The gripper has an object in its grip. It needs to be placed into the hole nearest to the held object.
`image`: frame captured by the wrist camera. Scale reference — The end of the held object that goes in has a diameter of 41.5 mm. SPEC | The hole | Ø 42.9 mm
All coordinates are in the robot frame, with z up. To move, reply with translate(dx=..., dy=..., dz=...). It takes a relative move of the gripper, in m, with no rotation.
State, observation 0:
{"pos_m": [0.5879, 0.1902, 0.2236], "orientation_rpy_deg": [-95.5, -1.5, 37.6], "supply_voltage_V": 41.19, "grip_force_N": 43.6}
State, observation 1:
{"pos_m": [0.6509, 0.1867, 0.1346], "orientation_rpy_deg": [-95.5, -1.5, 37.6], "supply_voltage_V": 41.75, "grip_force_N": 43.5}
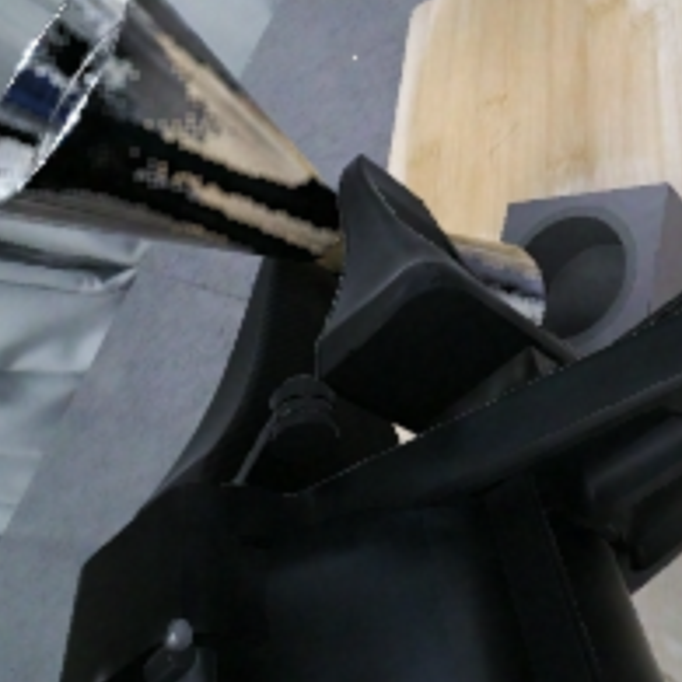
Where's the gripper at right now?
[0.6509, 0.1867, 0.1346]
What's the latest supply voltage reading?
41.75 V
